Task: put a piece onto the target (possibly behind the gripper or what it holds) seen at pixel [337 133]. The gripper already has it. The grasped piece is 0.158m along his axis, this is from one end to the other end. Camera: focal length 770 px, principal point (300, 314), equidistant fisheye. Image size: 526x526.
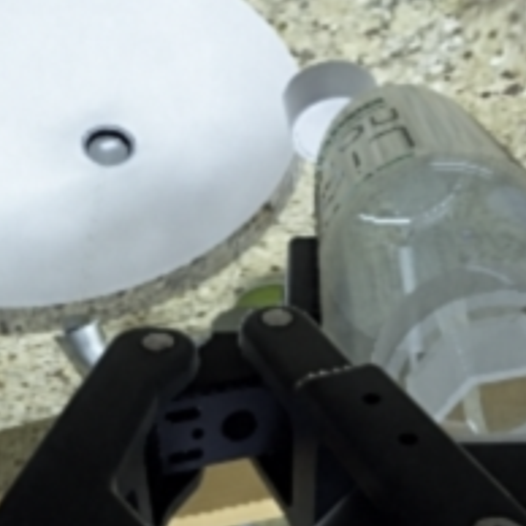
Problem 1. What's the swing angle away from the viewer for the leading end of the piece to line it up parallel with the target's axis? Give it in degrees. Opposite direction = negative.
-28.7

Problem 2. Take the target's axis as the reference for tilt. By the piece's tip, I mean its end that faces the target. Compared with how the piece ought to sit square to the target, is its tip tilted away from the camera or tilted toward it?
Away from the camera

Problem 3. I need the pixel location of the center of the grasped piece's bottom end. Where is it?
(399, 162)

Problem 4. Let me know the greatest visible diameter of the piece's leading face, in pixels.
161 px

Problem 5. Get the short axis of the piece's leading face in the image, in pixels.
153 px

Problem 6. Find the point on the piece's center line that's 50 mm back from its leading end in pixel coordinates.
(420, 211)

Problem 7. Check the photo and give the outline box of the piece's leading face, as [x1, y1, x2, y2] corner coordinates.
[319, 83, 479, 237]

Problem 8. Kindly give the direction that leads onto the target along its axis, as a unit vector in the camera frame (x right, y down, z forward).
[-0.10, -0.81, 0.57]

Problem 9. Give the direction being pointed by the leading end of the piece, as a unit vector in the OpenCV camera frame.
[0.01, -0.45, 0.89]

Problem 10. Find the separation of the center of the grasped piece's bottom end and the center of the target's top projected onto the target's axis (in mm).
21 mm

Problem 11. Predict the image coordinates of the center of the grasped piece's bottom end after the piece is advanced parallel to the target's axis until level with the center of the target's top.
(388, 121)
